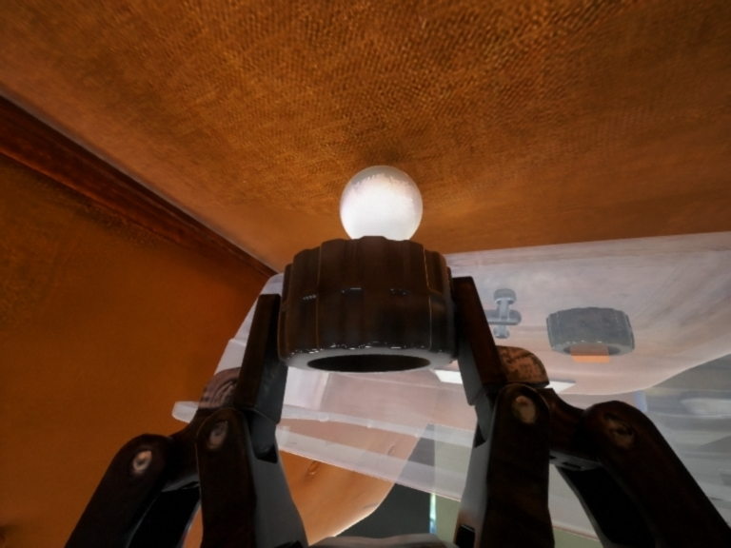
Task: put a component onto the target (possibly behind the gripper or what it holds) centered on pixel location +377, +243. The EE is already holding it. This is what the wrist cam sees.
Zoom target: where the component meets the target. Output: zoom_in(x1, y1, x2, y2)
zoom_in(240, 140, 500, 400)
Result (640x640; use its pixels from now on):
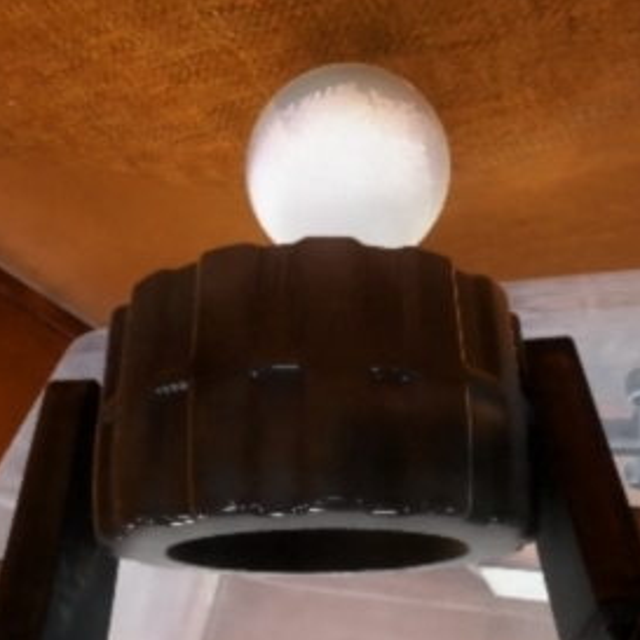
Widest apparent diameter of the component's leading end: 404 px
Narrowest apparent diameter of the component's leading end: 177 px
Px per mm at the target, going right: 5.9
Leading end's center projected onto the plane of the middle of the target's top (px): (324, 245)
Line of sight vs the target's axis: 58°
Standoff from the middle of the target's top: 17.8 mm
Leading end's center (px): (314, 342)
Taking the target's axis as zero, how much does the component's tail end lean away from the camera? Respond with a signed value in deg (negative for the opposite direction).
0
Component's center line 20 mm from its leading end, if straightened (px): (301, 469)
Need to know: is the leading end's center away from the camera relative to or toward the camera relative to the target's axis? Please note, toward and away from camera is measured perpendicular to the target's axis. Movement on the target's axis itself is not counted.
Toward
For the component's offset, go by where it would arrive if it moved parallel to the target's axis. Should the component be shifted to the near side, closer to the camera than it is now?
No
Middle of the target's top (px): (339, 255)
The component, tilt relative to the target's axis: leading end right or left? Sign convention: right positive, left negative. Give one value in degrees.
-6
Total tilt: 6°
